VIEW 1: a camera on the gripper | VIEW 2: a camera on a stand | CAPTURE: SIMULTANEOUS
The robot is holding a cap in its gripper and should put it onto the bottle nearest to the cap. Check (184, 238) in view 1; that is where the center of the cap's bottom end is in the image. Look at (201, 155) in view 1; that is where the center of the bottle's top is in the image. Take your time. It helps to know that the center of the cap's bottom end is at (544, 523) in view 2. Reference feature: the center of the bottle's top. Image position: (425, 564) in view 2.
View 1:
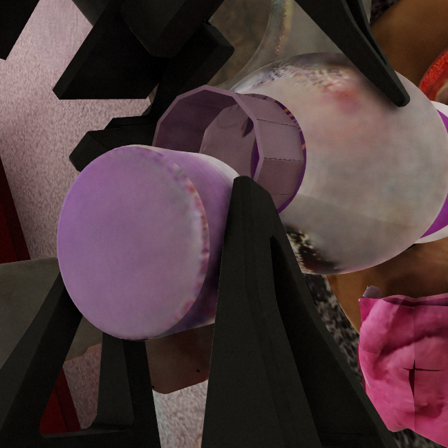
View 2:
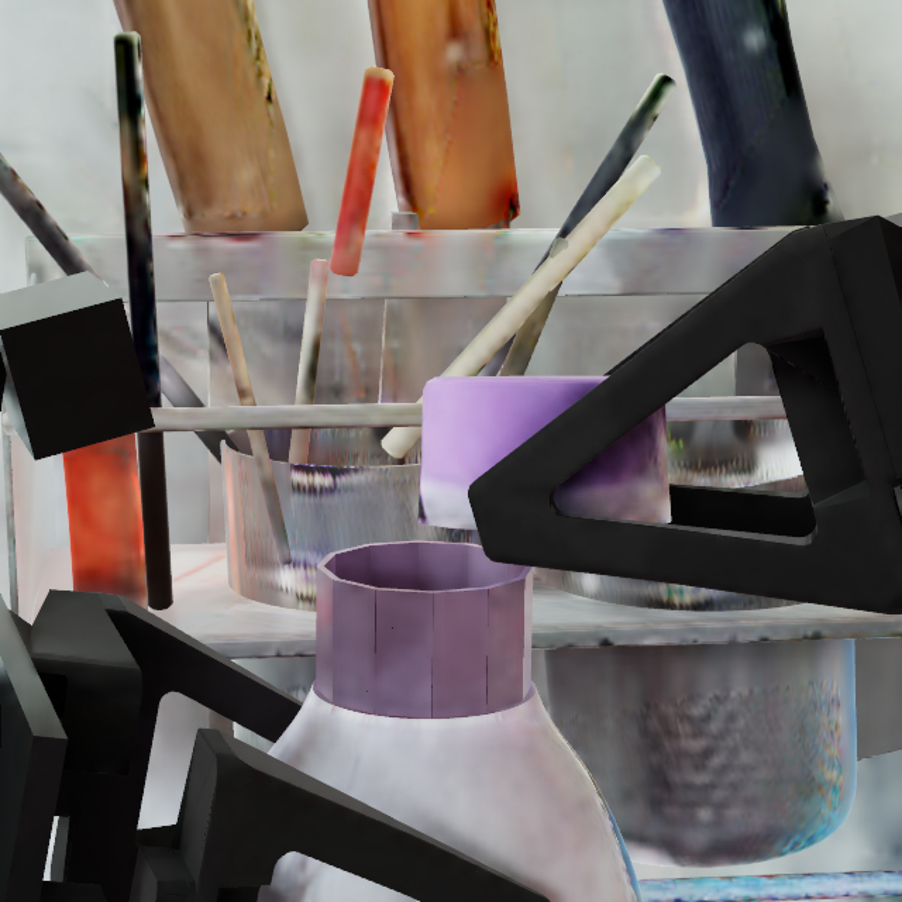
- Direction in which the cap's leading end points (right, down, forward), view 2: [0.00, 1.00, 0.04]
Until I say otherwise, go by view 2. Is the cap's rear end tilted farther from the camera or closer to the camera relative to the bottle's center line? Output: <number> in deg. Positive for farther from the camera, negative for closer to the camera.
9
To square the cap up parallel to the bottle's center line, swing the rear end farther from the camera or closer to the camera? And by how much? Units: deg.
Closer, 9 deg
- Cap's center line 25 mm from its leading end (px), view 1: (131, 241)
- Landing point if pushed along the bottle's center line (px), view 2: (543, 575)
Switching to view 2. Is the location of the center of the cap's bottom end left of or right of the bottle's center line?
Right
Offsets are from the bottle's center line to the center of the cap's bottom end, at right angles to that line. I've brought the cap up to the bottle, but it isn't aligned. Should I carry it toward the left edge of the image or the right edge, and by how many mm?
The left edge, 23.0 mm
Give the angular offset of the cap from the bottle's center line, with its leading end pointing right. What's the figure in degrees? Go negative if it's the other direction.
1
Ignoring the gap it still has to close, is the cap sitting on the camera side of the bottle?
Yes
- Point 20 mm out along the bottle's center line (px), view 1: (157, 152)
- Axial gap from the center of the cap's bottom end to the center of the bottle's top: 10.3 mm
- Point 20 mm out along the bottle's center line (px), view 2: (426, 465)
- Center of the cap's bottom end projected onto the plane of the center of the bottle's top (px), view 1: (206, 235)
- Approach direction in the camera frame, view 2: [-0.01, 0.98, 0.19]
